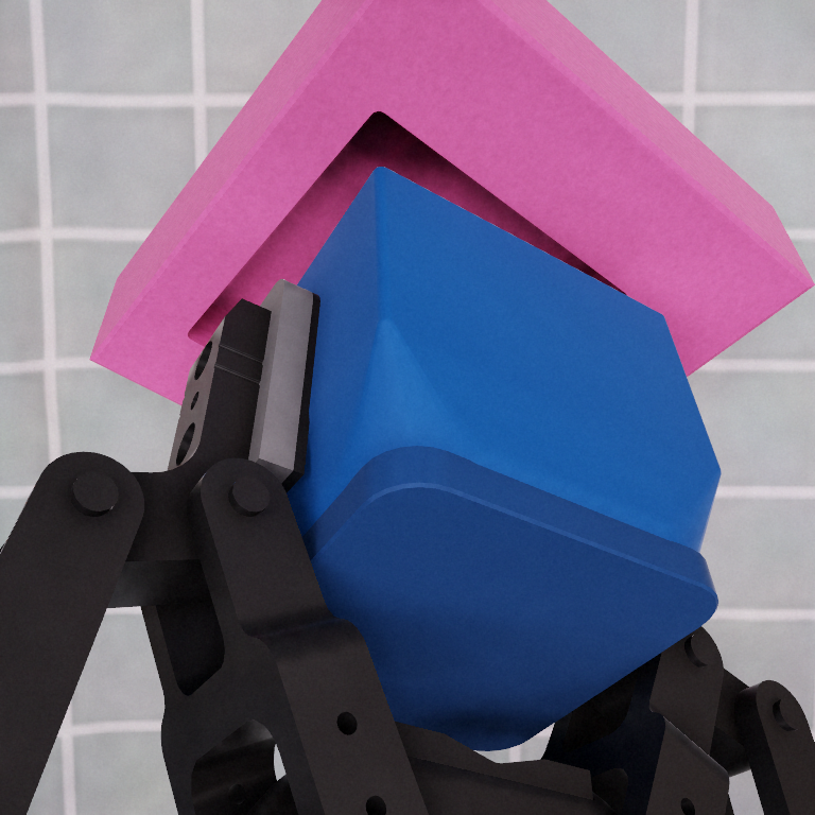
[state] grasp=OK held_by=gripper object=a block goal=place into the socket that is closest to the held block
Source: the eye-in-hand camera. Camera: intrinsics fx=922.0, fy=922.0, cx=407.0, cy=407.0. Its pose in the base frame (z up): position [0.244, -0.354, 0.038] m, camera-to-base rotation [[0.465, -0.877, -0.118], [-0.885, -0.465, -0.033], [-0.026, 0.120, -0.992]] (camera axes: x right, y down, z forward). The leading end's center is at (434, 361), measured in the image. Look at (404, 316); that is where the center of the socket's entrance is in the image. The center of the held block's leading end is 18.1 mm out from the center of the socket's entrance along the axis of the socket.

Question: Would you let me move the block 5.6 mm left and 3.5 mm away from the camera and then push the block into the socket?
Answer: No. Twist the block 7° clockwise, as seen from its rear end. Then make that move, and guide it straight in.

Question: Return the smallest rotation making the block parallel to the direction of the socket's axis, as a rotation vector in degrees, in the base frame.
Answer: [-1, 0, -1]

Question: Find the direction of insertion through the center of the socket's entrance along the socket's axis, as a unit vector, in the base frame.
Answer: [0.53, 0.32, -0.79]

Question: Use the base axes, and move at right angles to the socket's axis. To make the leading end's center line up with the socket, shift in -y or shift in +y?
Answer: +y
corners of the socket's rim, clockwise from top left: (377, 107), (630, 297), (423, 465), (184, 336)
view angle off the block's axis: 43°
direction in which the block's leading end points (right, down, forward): [-0.04, -0.71, 0.70]
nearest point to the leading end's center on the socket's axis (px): (405, 376)
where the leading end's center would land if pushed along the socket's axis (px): (431, 302)
